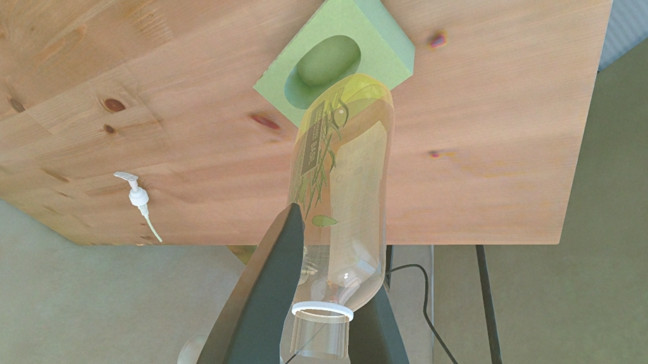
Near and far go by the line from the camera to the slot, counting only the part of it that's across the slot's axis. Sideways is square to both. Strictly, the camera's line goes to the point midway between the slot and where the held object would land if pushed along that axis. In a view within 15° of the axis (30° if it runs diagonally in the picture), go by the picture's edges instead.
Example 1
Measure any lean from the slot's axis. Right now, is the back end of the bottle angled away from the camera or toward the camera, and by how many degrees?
Away from the camera, 2 degrees
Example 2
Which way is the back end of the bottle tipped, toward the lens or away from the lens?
Away from the lens
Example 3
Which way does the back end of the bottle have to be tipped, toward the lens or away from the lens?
Toward the lens
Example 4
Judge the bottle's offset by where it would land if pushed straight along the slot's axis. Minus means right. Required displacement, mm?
24 mm
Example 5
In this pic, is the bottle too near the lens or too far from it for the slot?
Too near
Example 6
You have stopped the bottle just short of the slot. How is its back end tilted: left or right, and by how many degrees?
Right, 9°
